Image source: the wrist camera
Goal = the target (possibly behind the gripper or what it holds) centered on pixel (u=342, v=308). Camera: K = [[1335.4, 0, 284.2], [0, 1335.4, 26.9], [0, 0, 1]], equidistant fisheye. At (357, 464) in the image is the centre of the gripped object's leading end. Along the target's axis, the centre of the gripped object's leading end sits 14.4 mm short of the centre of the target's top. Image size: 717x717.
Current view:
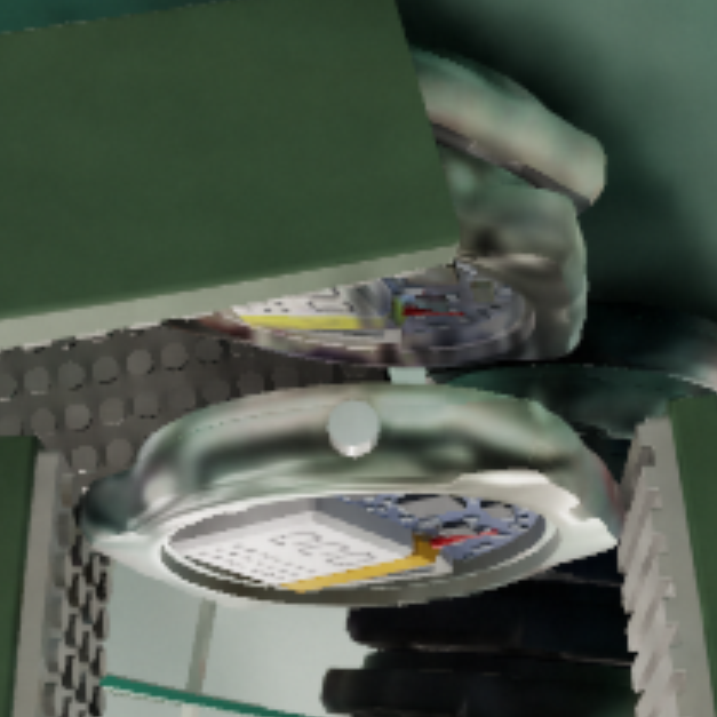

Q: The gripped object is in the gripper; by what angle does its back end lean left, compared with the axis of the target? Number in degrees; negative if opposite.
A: -9.3
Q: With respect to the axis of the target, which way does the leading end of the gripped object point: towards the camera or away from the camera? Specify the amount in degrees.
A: Away, 8.5°
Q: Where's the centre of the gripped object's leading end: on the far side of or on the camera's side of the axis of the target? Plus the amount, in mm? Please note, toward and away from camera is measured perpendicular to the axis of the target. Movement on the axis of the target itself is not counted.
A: Far side, 4.2 mm
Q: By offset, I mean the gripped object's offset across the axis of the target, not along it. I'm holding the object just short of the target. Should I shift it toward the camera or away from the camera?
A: I should shift it toward the camera.
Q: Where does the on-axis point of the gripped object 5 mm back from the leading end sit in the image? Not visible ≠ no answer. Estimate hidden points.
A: (359, 512)
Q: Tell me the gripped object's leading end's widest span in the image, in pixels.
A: 445 px
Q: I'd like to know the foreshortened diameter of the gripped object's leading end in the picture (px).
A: 153 px
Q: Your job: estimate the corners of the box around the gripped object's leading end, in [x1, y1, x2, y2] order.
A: [134, 375, 579, 530]
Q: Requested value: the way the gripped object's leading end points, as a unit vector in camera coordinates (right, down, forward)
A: [-0.01, -0.78, 0.63]
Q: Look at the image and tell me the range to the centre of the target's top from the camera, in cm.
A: 13.1 cm
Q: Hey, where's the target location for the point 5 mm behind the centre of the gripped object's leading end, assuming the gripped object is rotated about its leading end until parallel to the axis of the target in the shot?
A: (350, 514)
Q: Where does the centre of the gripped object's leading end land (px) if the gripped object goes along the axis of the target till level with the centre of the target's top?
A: (376, 326)
